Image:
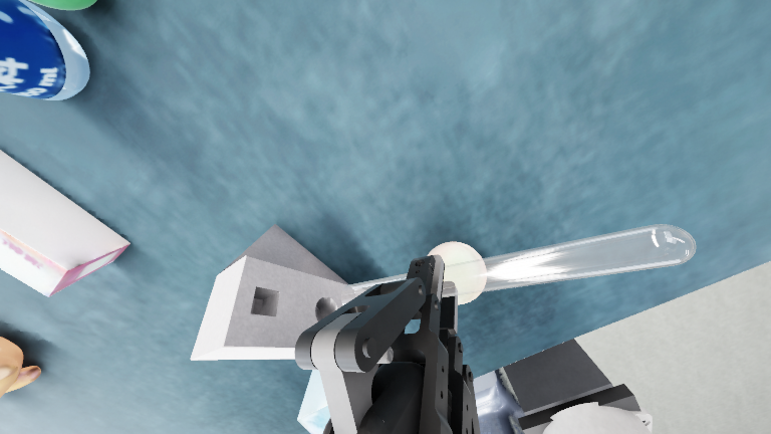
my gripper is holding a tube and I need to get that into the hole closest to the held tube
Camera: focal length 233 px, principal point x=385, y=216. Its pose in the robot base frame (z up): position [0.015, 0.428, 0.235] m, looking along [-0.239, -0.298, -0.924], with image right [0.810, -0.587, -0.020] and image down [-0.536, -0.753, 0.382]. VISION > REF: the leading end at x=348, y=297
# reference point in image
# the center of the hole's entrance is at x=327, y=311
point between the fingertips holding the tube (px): x=434, y=280
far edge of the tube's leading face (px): x=355, y=294
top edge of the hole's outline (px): x=323, y=297
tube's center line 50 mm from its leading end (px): x=401, y=288
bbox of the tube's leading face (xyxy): [340, 285, 355, 310]
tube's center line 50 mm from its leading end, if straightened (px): x=397, y=278
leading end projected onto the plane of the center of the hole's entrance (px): x=336, y=302
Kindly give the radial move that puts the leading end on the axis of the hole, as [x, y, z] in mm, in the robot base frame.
[-3.0, 4.2, 12.6]
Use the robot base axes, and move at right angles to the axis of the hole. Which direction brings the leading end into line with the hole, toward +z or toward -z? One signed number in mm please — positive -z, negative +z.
-12.6
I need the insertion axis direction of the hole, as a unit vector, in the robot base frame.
[-0.97, 0.00, -0.23]
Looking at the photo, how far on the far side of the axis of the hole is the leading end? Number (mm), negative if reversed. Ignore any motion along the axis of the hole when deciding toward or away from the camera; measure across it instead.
+12.9
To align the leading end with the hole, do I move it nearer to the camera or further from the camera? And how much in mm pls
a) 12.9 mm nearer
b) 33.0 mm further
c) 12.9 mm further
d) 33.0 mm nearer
a
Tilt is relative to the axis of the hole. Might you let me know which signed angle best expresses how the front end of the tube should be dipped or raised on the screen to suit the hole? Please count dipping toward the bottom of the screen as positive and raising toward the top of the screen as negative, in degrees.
+9°
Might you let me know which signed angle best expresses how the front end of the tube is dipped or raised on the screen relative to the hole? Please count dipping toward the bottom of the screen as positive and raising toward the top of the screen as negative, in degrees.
-9°
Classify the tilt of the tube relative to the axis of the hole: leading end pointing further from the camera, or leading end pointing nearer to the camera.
nearer
